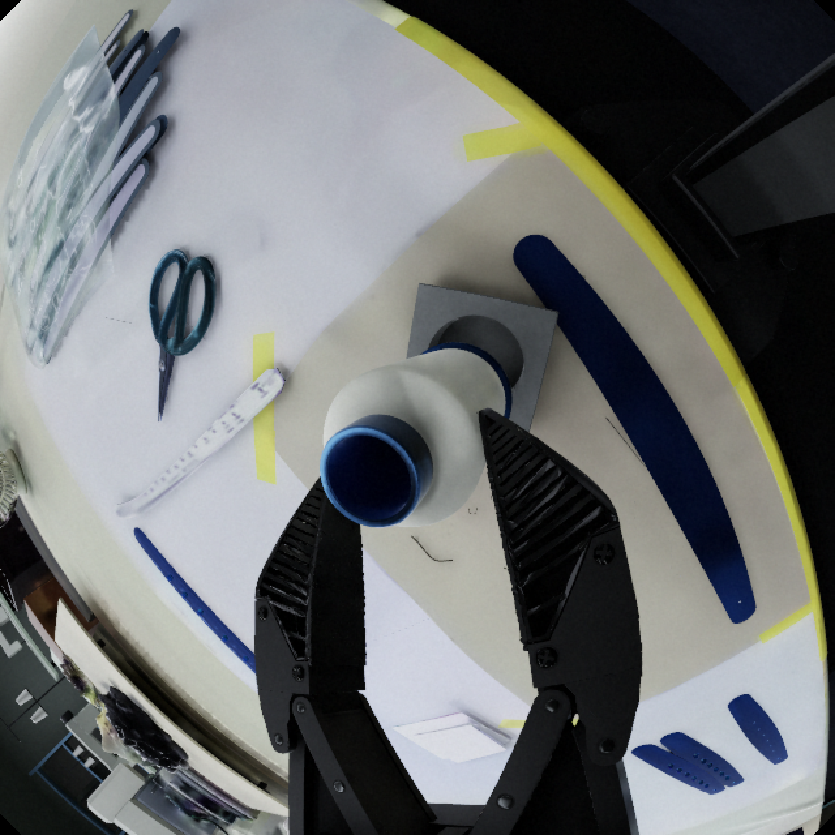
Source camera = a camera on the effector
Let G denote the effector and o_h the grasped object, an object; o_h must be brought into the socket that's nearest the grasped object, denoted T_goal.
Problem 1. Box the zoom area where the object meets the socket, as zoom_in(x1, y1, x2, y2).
zoom_in(330, 300, 640, 610)
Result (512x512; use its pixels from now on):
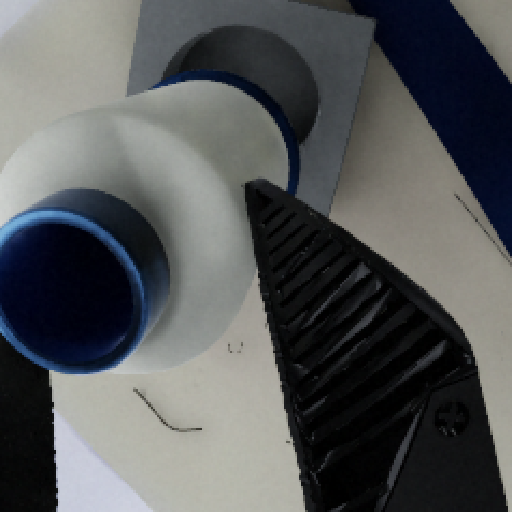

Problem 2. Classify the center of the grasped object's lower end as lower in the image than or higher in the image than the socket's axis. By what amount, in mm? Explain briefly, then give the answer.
Leading end at x=207, y=162, socket at x=237, y=107
Gap along the axis ≈ 34.7 mm
Pushed straight in, it lands at x=223, y=139
Its miss has a component of 33.0 px down in the image
Scale that way ≈ 2.73 px/mm
Offset = 33.0 / 2.73 = 12.1 mm
Answer: 12.1 mm lower

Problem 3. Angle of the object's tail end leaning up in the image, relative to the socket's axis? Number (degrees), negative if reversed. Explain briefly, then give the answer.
Leading end at x=207, y=162
50 mm back along its center line: x=165, y=201
If it were straight, that would be at x=172, y=211
The difference has a component of 9.0 px up in the image
At about 3.97 px/mm, that's 9.0 / 3.97 = 2.3 mm
Its tail end leans asin(2.3 / 50) = 3° that way, so its leading end points down in the image
Answer: 3

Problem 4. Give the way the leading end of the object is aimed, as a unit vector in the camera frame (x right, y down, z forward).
[0.30, -0.23, 0.93]

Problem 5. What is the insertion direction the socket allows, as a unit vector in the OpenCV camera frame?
[0.26, -0.28, 0.92]
